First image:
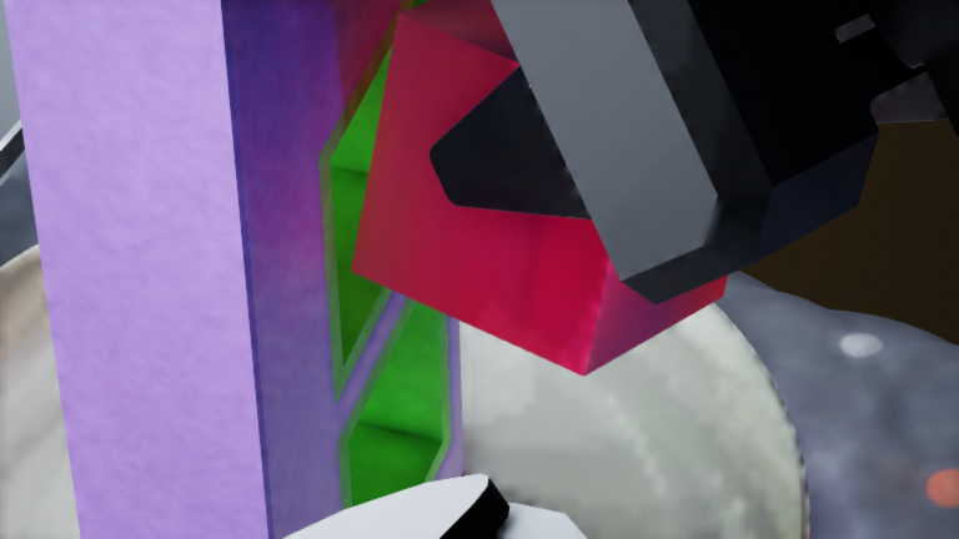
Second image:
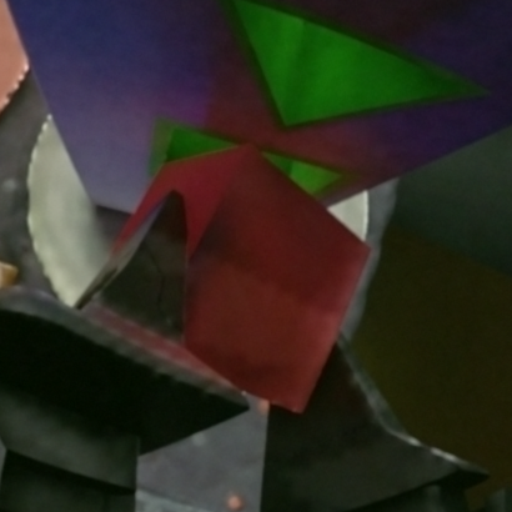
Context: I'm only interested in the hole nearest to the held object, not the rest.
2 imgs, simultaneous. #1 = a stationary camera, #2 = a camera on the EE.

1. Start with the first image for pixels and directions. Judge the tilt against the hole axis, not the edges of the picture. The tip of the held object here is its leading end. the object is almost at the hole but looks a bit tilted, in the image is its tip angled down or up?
its tip is angled up.
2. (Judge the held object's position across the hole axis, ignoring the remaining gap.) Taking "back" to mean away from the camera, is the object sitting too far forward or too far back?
too far forward
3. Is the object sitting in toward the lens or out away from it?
in
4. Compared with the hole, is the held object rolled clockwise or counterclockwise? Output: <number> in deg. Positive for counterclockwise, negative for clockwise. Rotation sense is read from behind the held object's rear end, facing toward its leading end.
-22
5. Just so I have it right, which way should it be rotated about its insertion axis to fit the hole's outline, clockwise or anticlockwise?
Anticlockwise
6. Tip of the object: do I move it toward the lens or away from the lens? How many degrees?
Toward the lens, 12°
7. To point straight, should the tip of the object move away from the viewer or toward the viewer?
toward
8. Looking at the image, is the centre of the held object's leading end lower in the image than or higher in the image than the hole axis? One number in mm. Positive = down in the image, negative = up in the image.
-13.9
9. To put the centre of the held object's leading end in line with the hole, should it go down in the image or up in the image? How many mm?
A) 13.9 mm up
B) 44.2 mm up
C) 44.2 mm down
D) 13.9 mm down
D
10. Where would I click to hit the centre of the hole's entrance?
(384, 175)
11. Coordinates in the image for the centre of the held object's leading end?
(449, 110)
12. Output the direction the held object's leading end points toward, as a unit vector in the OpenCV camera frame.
[-0.82, -0.37, 0.43]
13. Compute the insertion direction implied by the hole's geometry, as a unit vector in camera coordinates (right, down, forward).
[-0.95, -0.21, 0.24]
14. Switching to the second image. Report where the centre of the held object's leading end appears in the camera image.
(261, 203)
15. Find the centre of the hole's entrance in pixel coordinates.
(239, 175)
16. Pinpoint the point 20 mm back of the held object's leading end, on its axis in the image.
(231, 262)
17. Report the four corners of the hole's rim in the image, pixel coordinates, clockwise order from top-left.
(172, 127), (343, 175), (284, 208), (160, 176)
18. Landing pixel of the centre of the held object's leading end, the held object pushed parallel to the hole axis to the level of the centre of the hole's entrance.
(267, 168)
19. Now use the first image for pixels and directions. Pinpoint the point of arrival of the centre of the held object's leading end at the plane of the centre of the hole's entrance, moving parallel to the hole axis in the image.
(391, 98)
